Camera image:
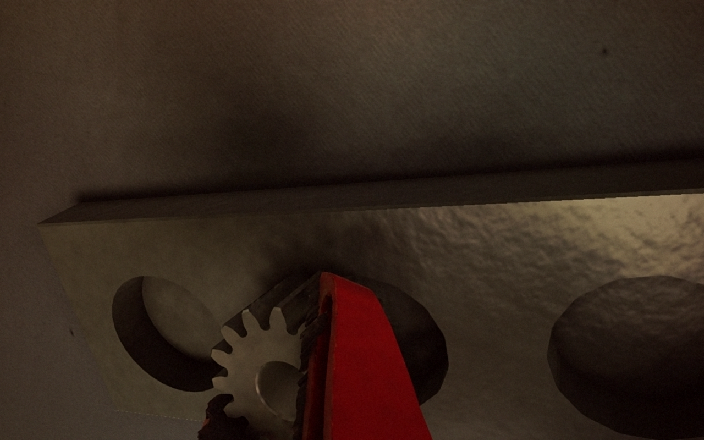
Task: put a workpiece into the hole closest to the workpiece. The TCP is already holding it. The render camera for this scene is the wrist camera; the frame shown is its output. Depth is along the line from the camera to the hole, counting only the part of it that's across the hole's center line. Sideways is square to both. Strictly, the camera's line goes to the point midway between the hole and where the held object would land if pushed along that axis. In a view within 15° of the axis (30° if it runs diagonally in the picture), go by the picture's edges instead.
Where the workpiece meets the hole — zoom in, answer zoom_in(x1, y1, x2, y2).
zoom_in(200, 50, 590, 440)
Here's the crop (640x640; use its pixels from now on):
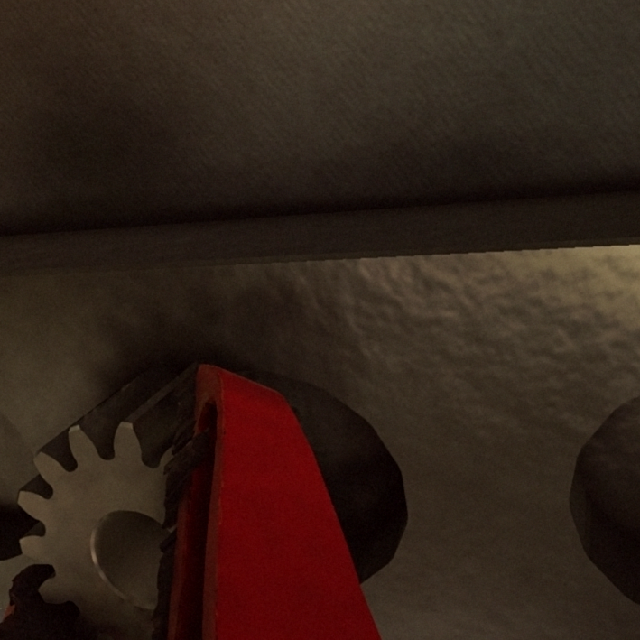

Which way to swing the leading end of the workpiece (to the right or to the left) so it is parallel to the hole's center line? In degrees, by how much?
Left, 6°

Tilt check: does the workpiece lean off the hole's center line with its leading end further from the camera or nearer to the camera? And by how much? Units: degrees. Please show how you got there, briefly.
If it were straight, the workpiece would be seen about 43° from end-on
It's seen about 39° from end-on
Its tail end leans 43 - 39 = 4° nearer to the camera, so its leading end points further from the camera
=> Further, 4°
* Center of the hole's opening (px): (274, 487)
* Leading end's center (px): (213, 475)
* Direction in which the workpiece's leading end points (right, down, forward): [0.39, -0.28, 0.87]
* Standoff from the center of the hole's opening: 4.1 mm
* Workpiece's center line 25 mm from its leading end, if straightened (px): (148, 578)
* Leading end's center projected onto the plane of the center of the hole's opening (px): (223, 461)
